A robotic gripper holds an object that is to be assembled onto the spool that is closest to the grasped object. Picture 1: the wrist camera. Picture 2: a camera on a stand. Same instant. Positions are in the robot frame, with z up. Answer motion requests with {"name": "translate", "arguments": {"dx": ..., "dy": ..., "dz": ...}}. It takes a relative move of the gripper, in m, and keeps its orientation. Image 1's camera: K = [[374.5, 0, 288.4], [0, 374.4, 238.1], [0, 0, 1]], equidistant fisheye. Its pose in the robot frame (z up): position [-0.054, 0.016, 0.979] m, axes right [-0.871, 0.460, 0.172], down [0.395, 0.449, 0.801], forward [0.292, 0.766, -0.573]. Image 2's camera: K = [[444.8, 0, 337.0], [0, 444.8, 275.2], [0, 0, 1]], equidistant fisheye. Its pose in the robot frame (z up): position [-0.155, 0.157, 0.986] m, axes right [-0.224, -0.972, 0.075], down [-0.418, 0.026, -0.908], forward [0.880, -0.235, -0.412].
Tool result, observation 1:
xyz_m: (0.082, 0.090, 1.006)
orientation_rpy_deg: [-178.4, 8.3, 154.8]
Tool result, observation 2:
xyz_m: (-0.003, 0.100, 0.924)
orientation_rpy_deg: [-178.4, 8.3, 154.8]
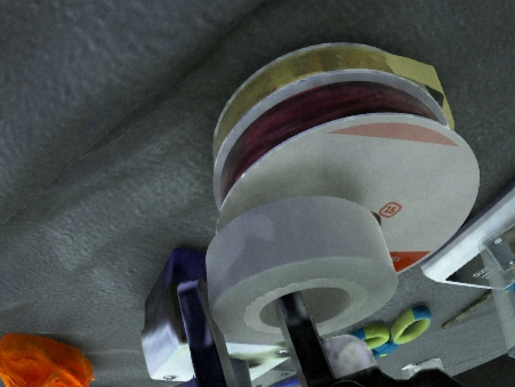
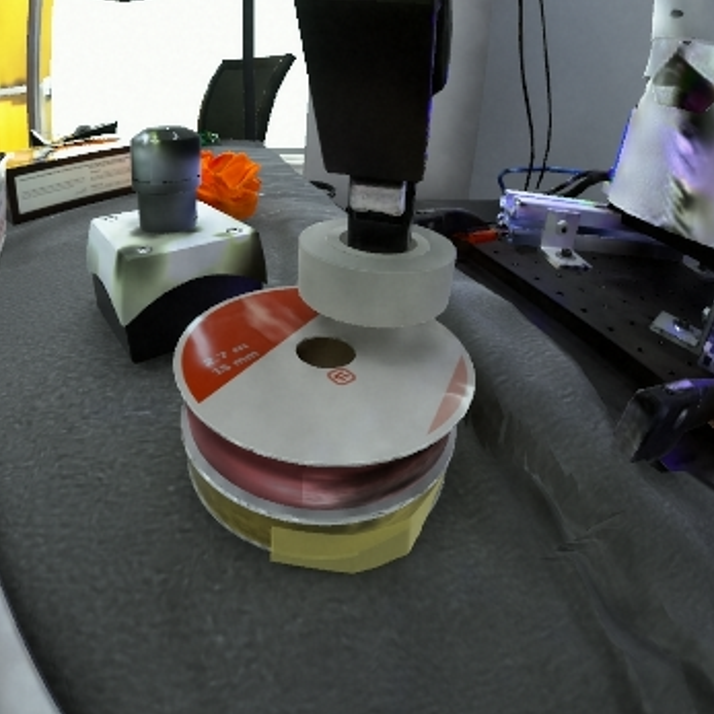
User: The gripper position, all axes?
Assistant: (-0.003, 0.100, 0.924)
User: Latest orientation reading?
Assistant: [-178.4, 8.3, 154.8]
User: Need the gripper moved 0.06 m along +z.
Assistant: {"name": "translate", "arguments": {"dx": 0.000, "dy": 0.000, "dz": 0.060}}
